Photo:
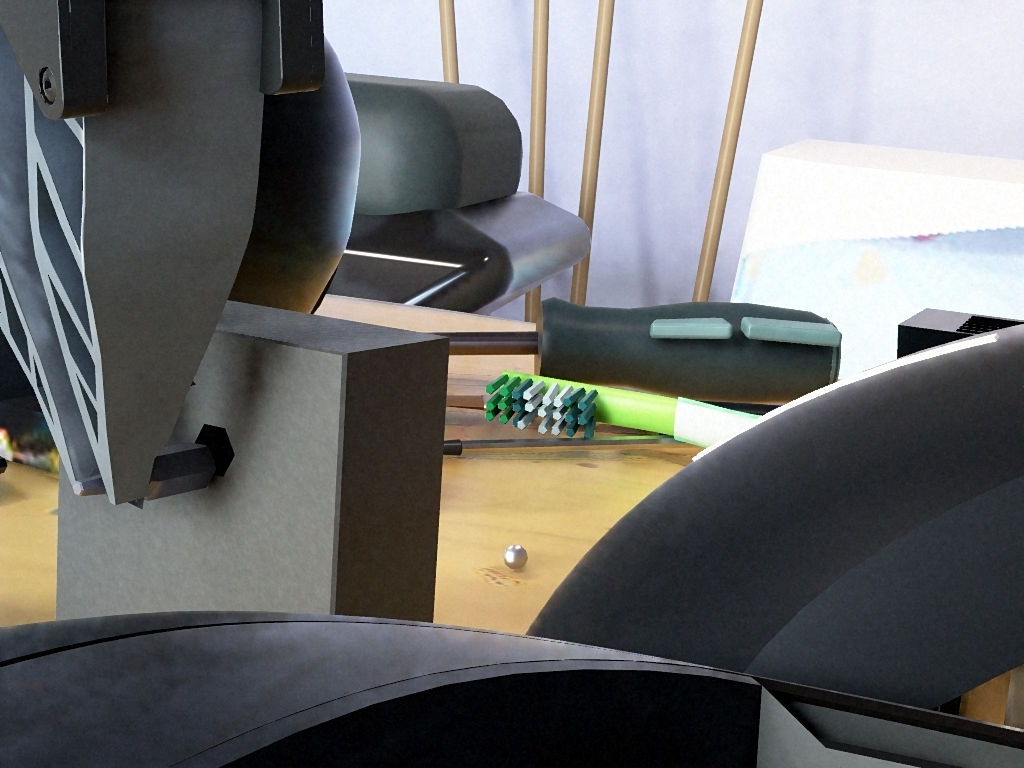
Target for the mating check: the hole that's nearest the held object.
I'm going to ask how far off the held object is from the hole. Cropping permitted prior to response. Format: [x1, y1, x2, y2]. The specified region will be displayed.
[0, 340, 280, 620]
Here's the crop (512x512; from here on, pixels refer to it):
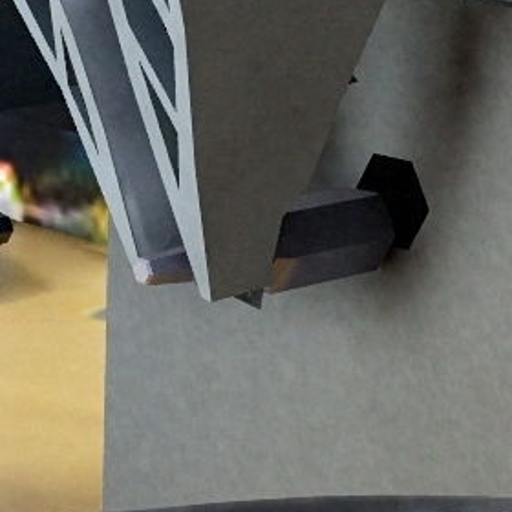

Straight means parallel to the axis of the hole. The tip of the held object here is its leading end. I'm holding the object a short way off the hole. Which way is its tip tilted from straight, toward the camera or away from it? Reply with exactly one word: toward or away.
away

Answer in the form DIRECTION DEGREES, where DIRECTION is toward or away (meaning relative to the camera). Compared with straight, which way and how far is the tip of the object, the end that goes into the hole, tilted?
away 2

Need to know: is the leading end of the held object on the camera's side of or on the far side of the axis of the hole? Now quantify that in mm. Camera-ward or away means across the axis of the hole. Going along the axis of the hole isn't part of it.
2 mm to the far side

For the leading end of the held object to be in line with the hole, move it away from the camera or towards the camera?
towards

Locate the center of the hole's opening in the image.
x=390, y=201

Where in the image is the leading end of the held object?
x=368, y=226

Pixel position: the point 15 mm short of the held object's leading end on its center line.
x=236, y=254

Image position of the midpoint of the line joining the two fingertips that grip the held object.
x=280, y=279

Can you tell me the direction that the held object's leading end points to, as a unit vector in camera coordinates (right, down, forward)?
[0.52, -0.10, 0.85]

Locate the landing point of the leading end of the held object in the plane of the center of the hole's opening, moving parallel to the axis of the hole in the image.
x=373, y=225

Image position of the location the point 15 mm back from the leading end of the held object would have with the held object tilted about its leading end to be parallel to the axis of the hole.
x=232, y=255

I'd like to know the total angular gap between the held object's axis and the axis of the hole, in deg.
2
